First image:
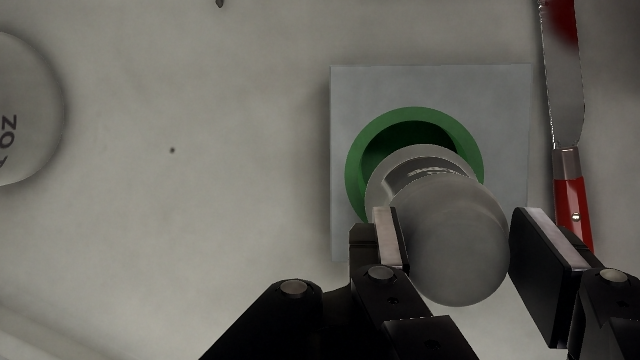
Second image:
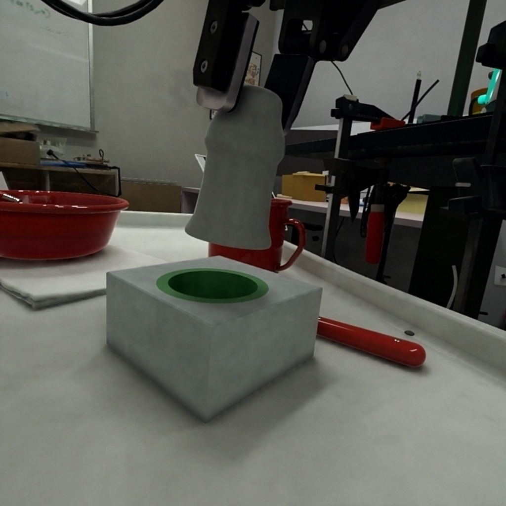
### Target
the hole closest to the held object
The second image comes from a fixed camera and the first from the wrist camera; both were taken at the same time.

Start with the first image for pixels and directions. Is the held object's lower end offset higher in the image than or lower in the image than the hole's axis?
lower
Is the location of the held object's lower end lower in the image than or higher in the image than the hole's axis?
lower
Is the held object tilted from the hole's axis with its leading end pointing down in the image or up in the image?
up
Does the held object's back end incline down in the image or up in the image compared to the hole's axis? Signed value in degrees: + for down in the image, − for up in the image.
3
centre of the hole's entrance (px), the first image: (413, 176)
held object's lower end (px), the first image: (421, 200)
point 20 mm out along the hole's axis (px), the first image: (415, 182)
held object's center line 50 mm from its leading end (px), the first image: (445, 239)
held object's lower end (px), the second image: (228, 239)
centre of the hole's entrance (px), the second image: (213, 283)
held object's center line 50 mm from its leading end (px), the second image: (246, 138)
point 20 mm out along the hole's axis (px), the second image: (216, 246)
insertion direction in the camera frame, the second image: [-0.09, 0.97, 0.21]
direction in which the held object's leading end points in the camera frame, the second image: [-0.19, 0.96, 0.19]
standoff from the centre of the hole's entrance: 24.9 mm
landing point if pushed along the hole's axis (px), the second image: (224, 285)
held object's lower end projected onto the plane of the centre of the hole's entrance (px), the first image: (418, 190)
